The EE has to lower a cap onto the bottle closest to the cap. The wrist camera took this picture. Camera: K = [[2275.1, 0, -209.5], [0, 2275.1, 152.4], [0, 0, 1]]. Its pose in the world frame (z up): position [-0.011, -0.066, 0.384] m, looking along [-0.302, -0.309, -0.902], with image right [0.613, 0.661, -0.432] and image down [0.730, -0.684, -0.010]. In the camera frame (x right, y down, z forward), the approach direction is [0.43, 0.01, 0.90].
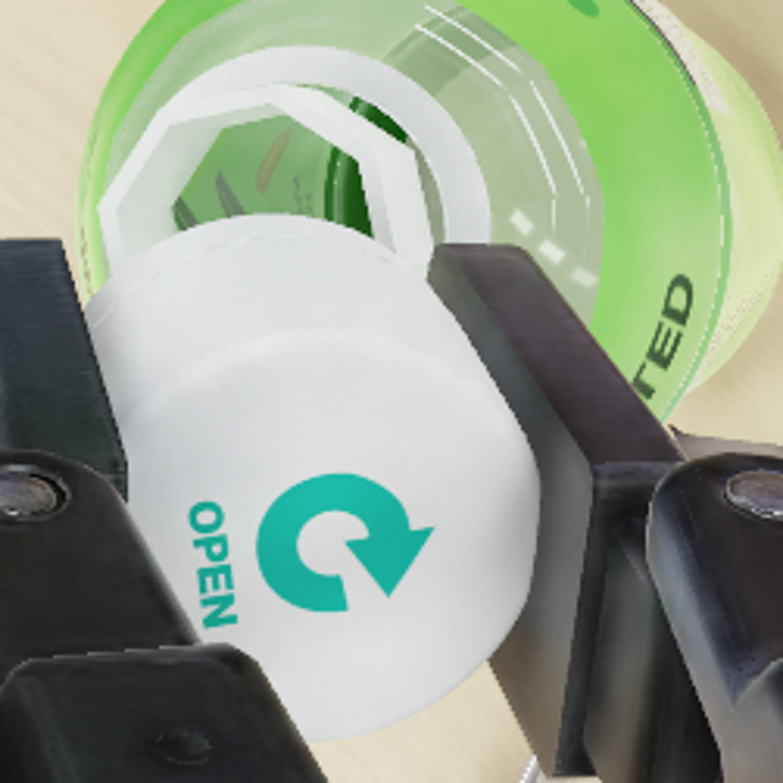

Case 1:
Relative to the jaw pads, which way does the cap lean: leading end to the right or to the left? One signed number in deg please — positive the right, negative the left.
0.1

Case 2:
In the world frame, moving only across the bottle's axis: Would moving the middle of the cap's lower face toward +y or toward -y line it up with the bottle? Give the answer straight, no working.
+y

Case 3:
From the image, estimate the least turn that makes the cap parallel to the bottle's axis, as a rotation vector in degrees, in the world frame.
[4, -31, 0]

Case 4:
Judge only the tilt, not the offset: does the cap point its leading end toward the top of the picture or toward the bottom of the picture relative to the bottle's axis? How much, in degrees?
up, 19.2°

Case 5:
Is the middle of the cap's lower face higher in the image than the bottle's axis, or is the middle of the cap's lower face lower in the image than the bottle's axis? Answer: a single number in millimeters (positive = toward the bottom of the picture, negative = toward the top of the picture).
11.6

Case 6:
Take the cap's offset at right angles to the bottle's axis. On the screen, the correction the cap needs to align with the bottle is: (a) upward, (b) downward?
(a) upward

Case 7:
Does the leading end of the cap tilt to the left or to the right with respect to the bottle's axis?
left

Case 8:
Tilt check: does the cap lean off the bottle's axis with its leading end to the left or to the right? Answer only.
left

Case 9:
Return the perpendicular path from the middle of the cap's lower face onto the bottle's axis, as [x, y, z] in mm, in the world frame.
[-12.3, 3.8, 0.0]

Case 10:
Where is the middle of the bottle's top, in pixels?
(244, 237)

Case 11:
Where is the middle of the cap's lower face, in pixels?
(255, 406)

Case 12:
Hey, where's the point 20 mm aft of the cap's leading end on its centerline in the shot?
(314, 540)

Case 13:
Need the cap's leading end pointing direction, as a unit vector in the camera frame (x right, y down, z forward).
[0.01, -0.32, 0.95]

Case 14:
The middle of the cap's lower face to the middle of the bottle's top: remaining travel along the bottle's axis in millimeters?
Hard to tell when looking along the axis: roughly 11 to 30 mm. A side view would help.

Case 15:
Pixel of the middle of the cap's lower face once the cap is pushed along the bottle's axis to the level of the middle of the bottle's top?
(314, 385)

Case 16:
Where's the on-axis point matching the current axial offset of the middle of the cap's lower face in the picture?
(179, 243)
